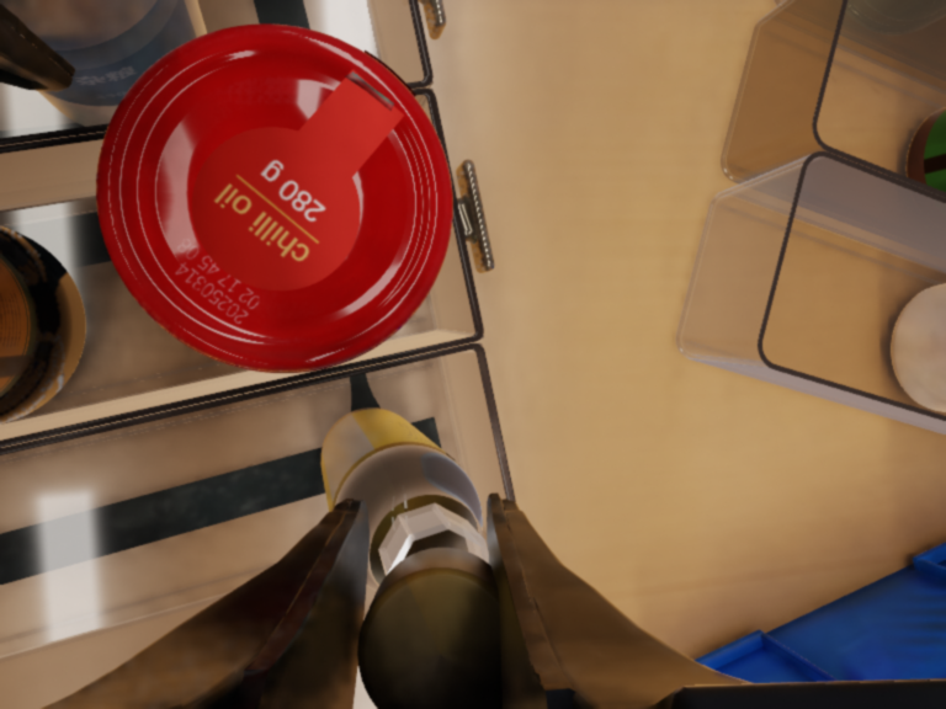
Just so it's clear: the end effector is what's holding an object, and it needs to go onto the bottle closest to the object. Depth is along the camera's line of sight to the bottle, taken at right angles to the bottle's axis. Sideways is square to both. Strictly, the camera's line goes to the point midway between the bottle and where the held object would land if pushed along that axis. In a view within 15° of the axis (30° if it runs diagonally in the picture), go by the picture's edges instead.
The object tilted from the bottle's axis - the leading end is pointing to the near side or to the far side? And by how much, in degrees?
11 deg to the far side
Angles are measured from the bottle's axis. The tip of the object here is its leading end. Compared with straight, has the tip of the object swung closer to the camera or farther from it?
farther
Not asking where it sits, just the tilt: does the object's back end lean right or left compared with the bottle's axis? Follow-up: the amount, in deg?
8 deg left
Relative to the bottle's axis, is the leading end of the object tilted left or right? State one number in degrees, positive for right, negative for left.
+8
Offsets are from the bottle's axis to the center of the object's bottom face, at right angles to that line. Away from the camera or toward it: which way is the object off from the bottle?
away
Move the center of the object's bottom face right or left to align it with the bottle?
right
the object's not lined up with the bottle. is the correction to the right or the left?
to the right
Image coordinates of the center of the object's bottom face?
(442, 620)
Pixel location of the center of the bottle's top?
(442, 576)
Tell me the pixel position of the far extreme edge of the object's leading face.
(476, 685)
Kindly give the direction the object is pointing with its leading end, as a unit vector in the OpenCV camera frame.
[-0.02, 0.07, 1.00]
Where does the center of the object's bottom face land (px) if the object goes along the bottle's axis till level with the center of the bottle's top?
(439, 612)
